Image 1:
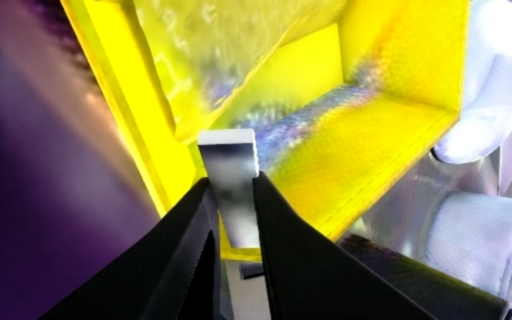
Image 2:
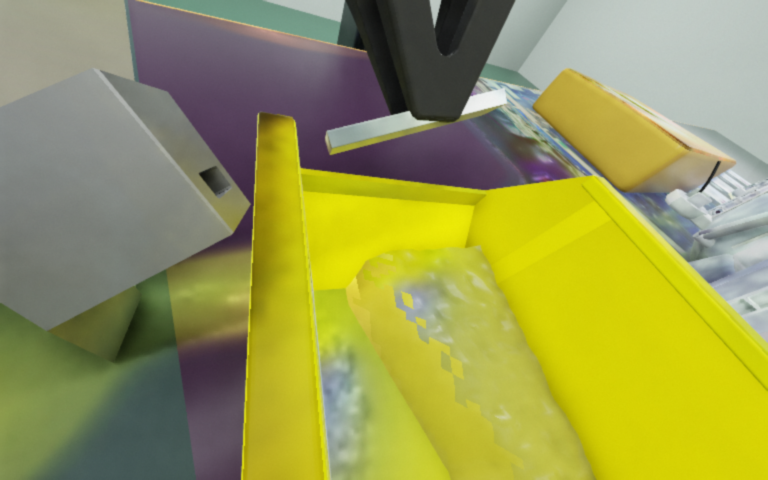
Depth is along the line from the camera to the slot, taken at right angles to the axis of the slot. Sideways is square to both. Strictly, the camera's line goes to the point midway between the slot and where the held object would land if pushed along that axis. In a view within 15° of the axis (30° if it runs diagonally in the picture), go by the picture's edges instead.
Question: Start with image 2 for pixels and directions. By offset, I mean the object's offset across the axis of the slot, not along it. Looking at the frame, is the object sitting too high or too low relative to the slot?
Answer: Too low

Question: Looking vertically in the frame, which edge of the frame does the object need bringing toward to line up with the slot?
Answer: The top edge

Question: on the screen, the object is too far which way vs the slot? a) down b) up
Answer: a

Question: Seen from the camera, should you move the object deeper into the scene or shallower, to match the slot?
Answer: Shallower

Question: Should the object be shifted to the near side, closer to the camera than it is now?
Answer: Yes

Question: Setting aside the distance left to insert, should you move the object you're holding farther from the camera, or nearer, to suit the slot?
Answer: Nearer

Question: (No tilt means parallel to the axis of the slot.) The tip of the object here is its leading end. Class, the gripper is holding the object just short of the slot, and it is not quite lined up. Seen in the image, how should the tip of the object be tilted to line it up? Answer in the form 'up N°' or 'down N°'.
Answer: down 12°

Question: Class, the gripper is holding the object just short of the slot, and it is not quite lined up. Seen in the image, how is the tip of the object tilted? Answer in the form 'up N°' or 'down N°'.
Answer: up 12°
